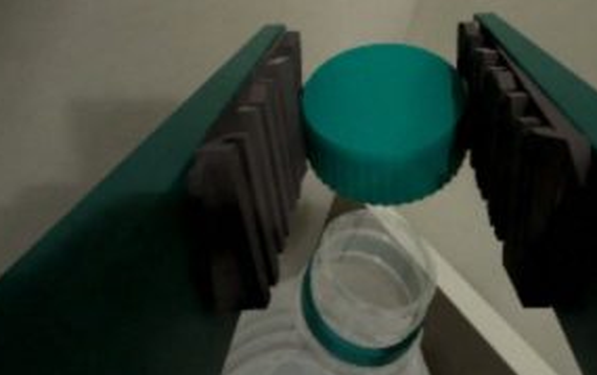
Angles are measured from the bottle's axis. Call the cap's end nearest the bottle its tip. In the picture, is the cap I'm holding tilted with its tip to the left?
No
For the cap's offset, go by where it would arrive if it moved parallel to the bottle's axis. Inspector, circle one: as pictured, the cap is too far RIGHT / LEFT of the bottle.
Left
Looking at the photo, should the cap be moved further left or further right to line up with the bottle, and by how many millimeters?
Further right, 8 mm
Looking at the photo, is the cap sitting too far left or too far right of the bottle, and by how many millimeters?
Too far left, 8 mm
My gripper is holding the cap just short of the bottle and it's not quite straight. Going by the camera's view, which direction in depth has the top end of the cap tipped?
Toward the camera
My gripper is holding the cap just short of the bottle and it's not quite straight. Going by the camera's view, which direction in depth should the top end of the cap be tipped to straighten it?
Away from the camera
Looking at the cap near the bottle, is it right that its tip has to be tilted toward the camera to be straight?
Yes
